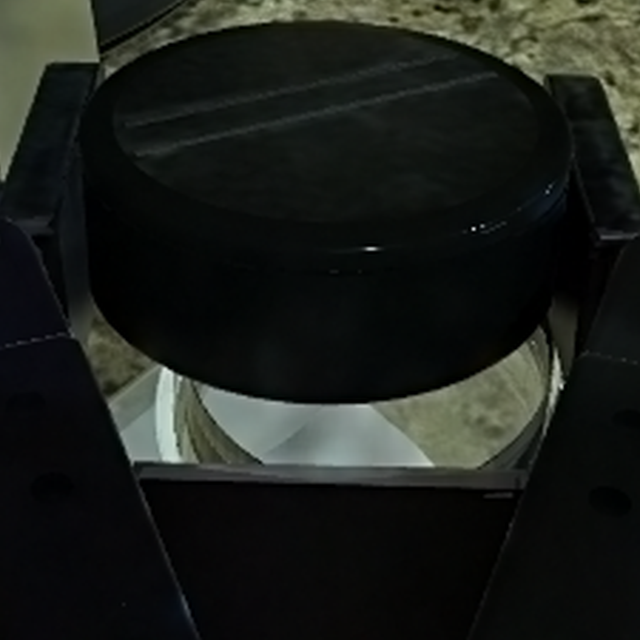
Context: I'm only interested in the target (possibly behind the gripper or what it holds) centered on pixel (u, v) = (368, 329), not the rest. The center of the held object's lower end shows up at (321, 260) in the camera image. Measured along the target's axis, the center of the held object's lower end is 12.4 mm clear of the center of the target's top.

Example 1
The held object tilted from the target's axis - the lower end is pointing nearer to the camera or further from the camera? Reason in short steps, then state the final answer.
If it were straight, the held object would be seen about 40° from end-on
It's seen about 57° from end-on
Its tail end leans 57 - 40 = 17° further from the camera, so its lower end points nearer to the camera
Final answer: nearer
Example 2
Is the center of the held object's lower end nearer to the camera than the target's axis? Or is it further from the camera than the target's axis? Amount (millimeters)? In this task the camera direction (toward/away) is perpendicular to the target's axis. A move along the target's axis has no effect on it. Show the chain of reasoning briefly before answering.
Lower end at (321, 260), target at (368, 329)
Gap along the axis ≈ 12.4 mm
Pushed straight on, it lands at (320, 323)
Its miss has a component of 4.5 px further from the camera
Scale that way ≈ 6.44 px/mm
Offset = 4.5 / 6.44 = 0.7 mm
Final answer: further, 0.7 mm
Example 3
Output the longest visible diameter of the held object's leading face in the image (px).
466 px
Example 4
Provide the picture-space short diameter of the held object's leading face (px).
258 px
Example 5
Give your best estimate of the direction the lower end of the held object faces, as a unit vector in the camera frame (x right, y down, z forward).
[-0.02, 0.85, 0.52]
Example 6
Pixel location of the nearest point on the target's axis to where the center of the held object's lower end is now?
(373, 267)
